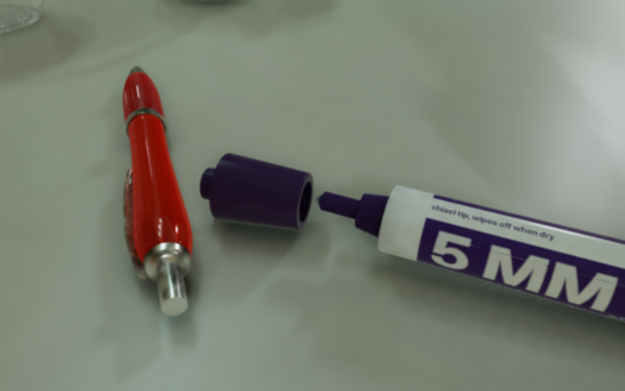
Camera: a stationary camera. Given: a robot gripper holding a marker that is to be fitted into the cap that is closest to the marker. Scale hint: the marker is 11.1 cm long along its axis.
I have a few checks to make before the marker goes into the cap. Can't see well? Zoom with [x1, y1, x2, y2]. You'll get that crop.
[250, 90, 430, 270]
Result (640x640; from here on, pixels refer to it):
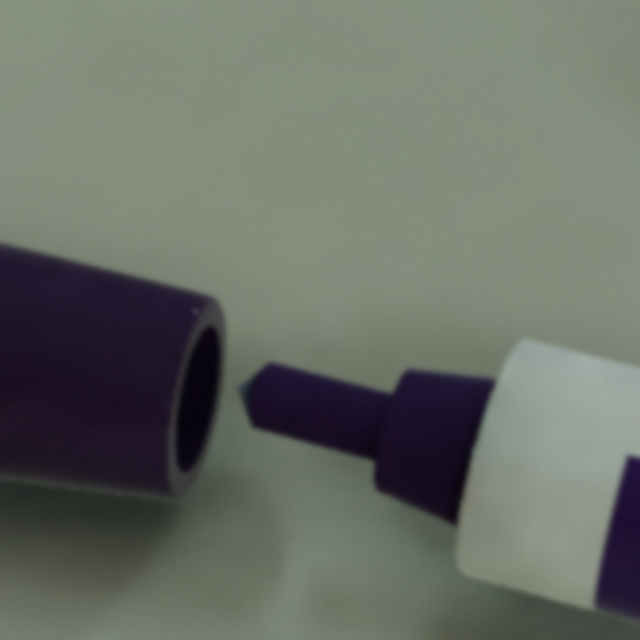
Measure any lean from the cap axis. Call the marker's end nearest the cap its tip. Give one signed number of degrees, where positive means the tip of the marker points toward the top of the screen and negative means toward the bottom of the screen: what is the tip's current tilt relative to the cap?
4.2
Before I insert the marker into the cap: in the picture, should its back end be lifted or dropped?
Lifted
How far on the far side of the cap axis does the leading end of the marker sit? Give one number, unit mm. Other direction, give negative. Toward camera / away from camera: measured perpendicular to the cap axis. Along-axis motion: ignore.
-3.6
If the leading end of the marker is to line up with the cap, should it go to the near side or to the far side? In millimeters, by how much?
Far side, 3.6 mm
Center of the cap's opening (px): (198, 399)
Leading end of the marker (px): (237, 388)
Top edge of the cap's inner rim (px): (212, 325)
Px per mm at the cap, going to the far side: 3.2
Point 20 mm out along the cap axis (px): (461, 449)
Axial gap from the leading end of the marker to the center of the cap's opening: 3.6 mm
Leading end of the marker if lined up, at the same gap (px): (244, 407)
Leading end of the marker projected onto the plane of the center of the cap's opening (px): (190, 379)
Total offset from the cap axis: 3.8 mm
